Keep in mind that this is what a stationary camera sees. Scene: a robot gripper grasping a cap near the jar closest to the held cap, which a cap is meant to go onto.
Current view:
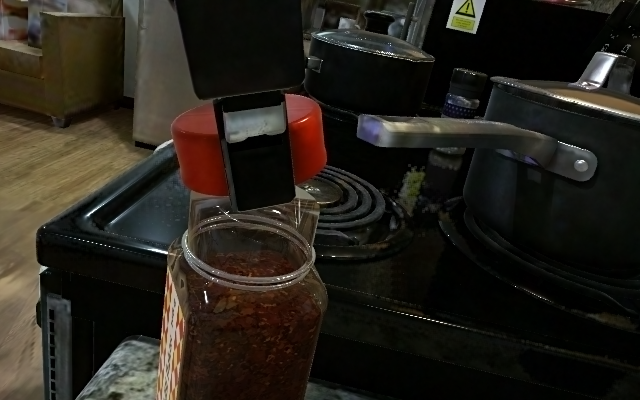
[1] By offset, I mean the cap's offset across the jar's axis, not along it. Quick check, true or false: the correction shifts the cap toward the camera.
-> True
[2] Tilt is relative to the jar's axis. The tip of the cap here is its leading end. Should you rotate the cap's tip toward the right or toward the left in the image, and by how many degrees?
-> Toward the left, 16°
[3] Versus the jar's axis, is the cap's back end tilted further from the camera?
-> No
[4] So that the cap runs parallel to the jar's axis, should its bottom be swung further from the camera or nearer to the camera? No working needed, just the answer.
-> Nearer
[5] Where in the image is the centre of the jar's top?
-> [256, 198]
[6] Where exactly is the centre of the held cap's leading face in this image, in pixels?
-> [254, 166]
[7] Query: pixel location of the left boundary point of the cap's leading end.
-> [182, 174]
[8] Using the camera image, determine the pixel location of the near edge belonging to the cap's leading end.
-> [250, 198]
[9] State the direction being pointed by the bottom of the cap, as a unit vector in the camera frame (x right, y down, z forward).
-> [0.09, 0.89, 0.44]
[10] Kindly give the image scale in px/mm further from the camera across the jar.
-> 1.0
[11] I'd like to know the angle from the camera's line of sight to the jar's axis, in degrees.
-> 66°
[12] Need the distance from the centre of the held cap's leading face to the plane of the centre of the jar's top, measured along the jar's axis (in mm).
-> 11.6 mm
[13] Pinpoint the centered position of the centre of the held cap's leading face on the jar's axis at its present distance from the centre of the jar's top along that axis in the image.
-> [261, 170]
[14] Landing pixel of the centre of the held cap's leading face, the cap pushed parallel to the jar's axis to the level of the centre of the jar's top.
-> [250, 194]
